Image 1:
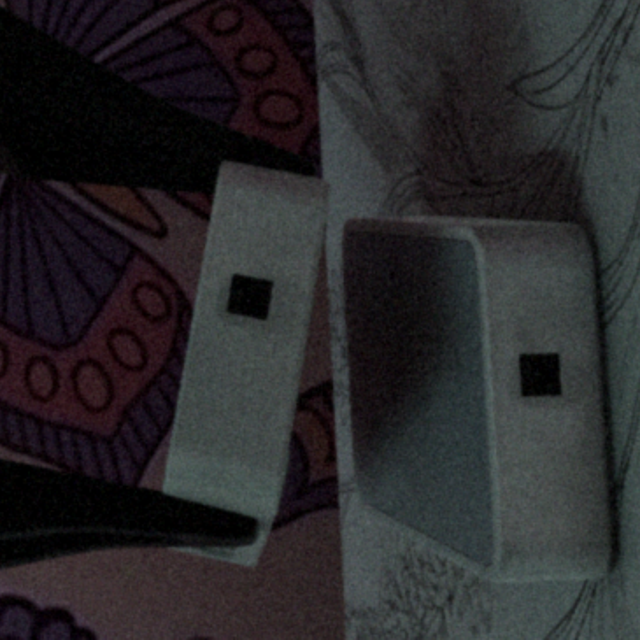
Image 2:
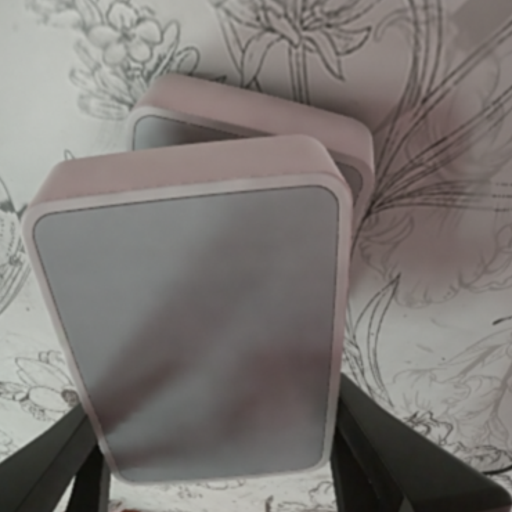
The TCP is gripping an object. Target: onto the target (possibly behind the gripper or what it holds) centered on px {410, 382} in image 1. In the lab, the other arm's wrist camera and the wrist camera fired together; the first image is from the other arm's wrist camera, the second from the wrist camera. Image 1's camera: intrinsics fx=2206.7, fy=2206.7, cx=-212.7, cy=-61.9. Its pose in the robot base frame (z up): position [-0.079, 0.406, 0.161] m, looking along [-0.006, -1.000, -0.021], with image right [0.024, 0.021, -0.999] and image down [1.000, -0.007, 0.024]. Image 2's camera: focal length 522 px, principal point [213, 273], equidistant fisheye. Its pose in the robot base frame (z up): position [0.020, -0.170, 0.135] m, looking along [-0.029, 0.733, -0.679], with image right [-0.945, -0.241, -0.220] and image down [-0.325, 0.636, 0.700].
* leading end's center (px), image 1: [294, 386]
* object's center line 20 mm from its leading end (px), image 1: [199, 367]
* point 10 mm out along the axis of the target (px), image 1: [363, 383]
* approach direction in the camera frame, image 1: [1.00, -0.02, 0.02]
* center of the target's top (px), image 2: [222, 265]
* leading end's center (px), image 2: [204, 314]
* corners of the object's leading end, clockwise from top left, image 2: [39, 161], [327, 130], [317, 416], [123, 432]
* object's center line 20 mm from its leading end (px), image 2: [205, 366]
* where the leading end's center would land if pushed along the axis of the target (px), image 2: [222, 255]
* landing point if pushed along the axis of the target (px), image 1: [405, 383]
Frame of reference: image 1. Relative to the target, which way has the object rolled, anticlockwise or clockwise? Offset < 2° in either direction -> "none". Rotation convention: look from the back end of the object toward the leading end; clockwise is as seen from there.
anticlockwise
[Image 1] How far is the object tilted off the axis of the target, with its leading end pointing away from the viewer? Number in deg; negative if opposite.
-12
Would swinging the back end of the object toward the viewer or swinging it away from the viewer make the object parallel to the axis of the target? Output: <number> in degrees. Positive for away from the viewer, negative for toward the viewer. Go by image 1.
-12
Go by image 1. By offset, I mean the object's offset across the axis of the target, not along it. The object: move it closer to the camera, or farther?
Closer
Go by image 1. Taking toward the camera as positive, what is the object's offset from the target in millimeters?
-4.2 mm
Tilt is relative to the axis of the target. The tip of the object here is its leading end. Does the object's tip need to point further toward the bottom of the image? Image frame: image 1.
No
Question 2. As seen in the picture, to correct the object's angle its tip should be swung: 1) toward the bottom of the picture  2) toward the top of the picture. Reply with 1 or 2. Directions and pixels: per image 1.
2
